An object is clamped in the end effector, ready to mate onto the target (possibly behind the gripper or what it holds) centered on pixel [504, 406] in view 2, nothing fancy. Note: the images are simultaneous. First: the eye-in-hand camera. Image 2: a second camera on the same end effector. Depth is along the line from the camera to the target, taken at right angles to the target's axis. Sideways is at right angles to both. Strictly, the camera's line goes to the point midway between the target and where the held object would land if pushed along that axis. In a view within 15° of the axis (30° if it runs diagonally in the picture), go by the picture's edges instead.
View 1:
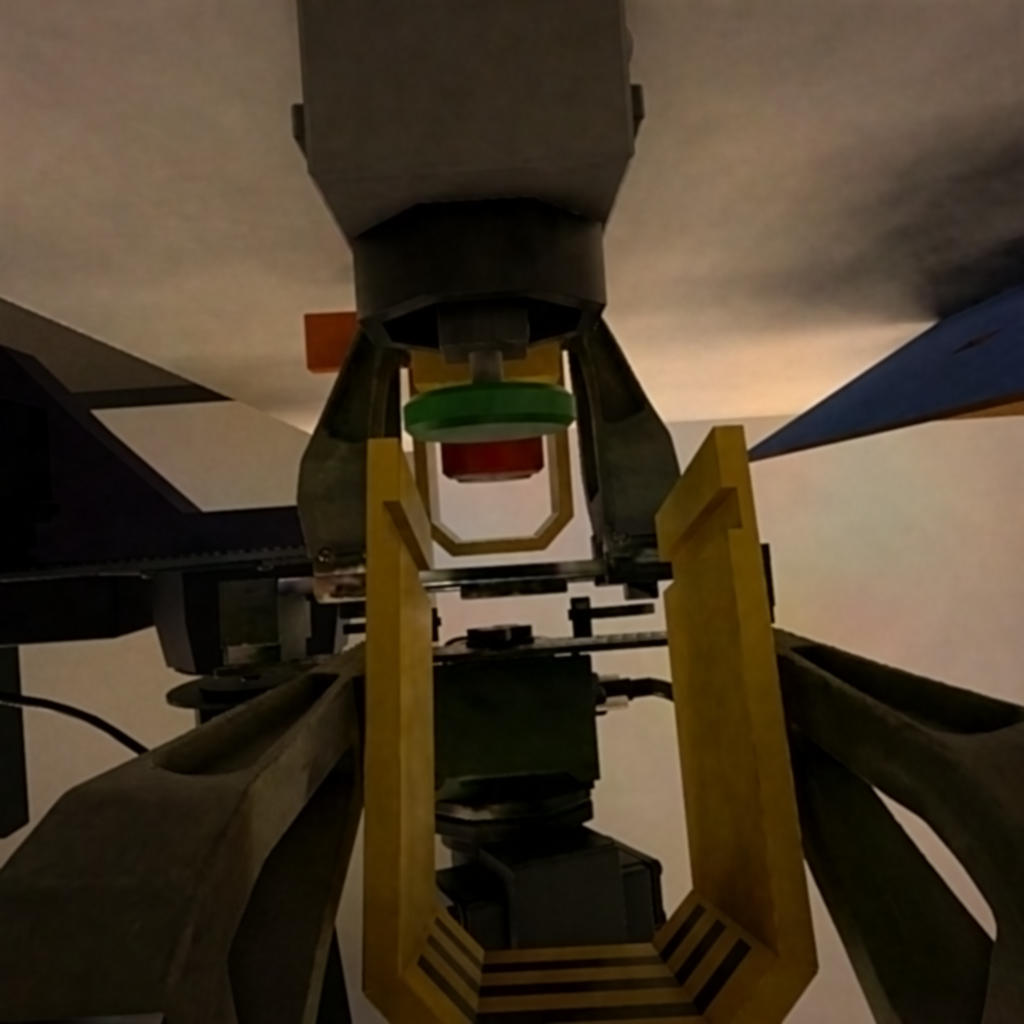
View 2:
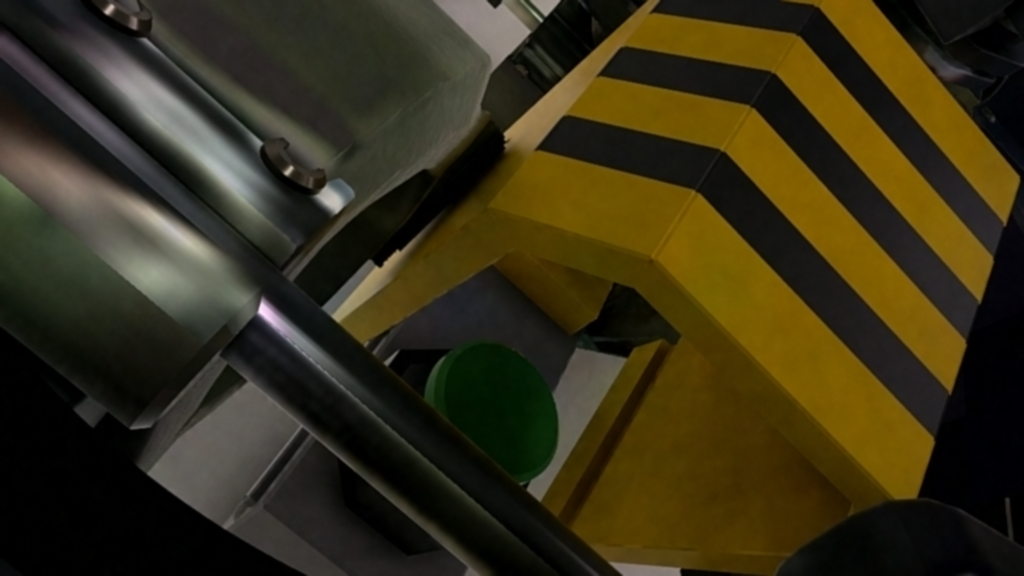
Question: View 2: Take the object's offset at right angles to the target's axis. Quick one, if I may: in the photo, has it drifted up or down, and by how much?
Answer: Up, 9 mm
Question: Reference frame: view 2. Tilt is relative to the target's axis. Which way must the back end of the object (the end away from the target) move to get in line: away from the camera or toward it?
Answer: Away from the camera
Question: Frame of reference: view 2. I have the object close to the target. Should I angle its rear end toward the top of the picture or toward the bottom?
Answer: Top
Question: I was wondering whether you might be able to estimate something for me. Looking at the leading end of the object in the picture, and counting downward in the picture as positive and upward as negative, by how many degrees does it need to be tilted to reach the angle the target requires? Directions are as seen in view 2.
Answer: +7°
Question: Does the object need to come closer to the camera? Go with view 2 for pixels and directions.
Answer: No.
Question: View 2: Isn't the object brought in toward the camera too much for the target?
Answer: Yes
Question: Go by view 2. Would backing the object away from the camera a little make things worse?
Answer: No
